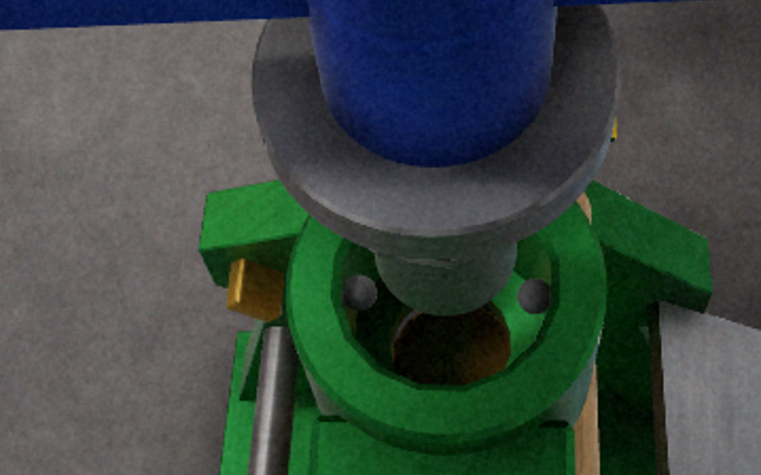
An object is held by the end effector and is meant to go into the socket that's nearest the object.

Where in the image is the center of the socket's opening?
(445, 278)
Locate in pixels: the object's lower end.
(446, 255)
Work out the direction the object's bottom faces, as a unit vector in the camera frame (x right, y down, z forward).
[0.02, 0.54, 0.84]
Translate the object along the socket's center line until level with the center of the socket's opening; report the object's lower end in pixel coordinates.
(448, 298)
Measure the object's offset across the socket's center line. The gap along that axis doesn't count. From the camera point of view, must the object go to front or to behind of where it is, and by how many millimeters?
To behind, 2.0 mm
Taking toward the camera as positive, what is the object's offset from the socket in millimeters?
2.0 mm
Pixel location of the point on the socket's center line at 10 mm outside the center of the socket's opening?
(442, 233)
